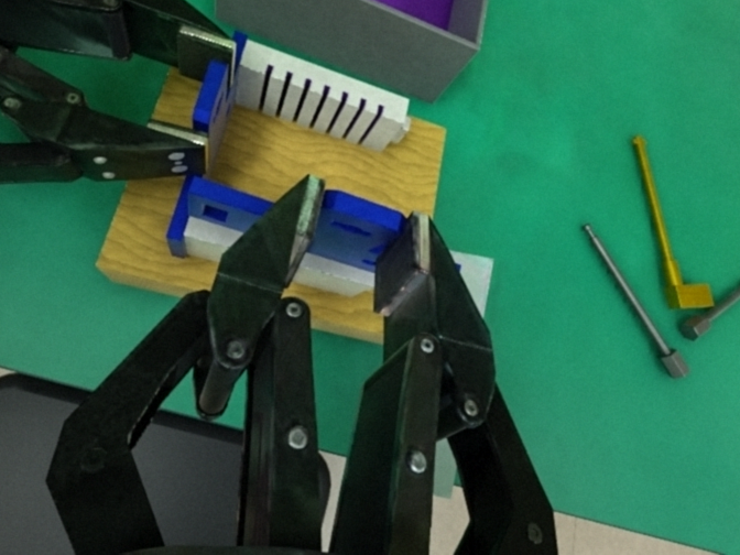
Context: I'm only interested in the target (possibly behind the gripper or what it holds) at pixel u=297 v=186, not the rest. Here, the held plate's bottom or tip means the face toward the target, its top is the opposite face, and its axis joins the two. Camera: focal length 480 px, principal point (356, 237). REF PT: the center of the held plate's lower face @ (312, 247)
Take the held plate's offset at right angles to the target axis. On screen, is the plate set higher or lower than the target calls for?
lower
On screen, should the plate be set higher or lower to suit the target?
higher
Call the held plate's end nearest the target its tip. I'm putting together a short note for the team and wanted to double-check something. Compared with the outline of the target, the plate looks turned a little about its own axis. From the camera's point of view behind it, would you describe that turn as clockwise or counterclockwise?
Clockwise
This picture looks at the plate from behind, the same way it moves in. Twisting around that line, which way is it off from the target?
Clockwise.
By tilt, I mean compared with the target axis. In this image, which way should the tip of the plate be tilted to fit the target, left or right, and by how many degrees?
Right, 2 degrees
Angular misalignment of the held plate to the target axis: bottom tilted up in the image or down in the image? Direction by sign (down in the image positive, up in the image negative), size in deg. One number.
-4
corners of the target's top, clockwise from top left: (182, 33), (447, 127), (414, 343), (93, 266)
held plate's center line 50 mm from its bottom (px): (350, 222)
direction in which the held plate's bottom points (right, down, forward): [-0.32, 0.18, 0.93]
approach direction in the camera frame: [-0.29, 0.25, 0.92]
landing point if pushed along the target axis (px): (296, 264)
